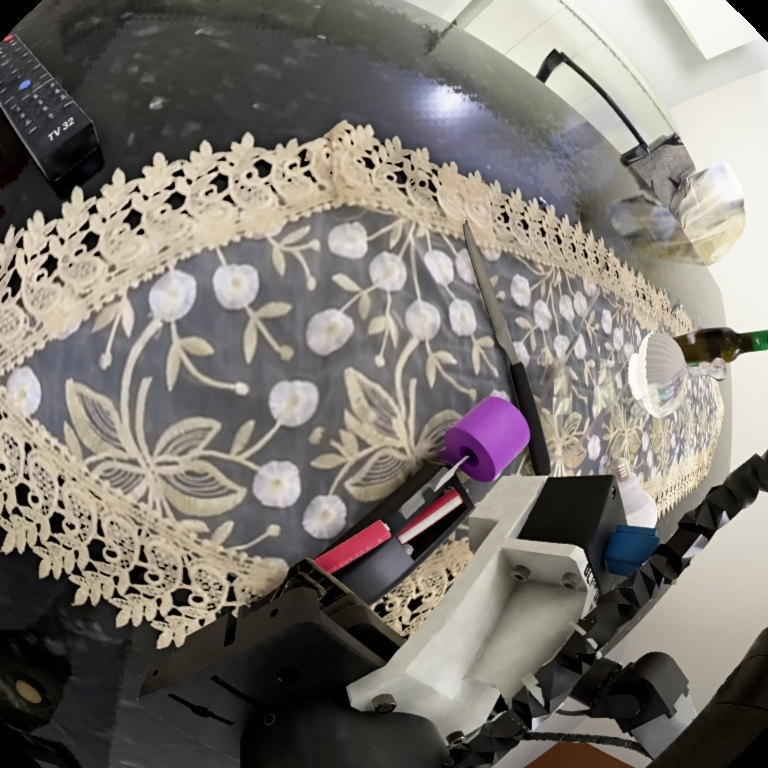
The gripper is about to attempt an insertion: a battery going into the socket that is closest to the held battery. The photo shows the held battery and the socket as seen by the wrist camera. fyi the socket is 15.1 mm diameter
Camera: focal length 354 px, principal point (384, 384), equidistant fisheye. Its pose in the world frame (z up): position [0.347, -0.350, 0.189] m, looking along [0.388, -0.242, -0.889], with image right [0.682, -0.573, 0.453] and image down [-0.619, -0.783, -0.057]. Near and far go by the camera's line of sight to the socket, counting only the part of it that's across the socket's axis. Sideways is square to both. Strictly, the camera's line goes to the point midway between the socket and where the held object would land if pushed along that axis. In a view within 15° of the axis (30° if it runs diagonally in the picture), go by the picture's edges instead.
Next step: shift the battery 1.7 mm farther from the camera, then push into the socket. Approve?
No. Swing the battery's rear end 6 degrees down in the image and 12 degrees closer to the camera, pivoting on its leading end. Then make that move, and slide it straight in.
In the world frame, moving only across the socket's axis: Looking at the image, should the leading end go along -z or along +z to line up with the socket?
-z
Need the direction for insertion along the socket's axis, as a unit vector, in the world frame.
[0.99, -0.14, 0.00]
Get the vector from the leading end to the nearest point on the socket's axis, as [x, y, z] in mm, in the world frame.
[-0.1, -0.8, -1.6]
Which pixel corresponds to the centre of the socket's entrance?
(468, 456)
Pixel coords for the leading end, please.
(387, 526)
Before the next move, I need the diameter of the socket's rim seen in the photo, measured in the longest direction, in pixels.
26
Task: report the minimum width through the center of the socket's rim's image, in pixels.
13
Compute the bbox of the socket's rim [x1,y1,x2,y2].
[458, 445, 478, 466]
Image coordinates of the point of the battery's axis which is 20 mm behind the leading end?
(354, 547)
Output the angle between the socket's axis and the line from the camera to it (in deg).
62
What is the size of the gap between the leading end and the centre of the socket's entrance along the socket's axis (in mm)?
61.3
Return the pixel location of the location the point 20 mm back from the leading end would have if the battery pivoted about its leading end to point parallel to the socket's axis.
(356, 551)
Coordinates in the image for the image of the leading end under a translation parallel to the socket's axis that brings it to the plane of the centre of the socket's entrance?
(470, 455)
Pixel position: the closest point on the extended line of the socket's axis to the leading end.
(387, 526)
